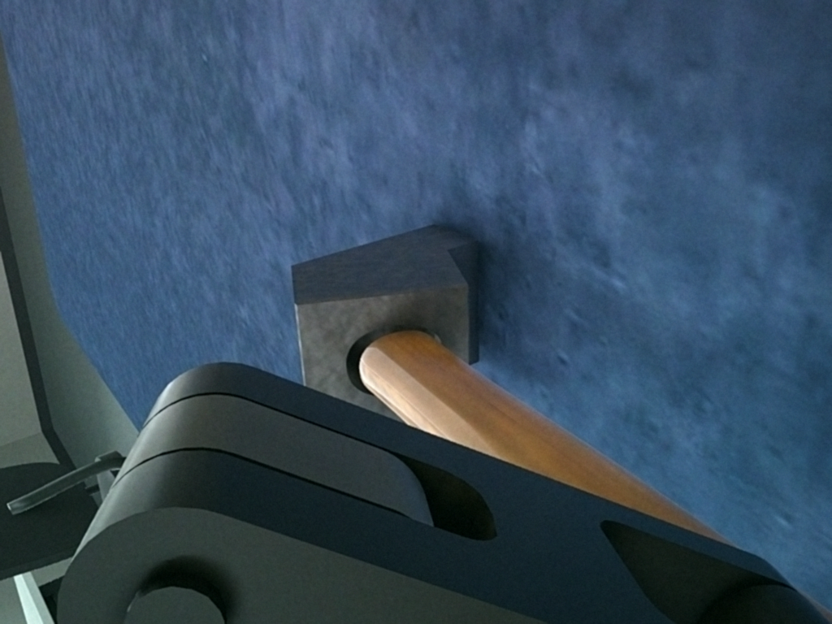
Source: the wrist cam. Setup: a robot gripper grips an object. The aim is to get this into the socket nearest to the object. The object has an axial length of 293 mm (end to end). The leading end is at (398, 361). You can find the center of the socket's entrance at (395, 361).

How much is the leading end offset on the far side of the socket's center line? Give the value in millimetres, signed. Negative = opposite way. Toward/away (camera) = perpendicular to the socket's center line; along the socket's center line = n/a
-2.5
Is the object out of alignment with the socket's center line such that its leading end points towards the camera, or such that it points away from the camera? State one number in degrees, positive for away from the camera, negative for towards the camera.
7
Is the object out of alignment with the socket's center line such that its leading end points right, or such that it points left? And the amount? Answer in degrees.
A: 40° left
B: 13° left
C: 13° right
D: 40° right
B
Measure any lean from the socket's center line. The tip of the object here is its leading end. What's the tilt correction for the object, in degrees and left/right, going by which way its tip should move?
13° right
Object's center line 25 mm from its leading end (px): (426, 384)
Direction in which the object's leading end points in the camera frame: [-0.34, -0.22, 0.91]
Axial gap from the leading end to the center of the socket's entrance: 5.3 mm
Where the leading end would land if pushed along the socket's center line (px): (396, 353)
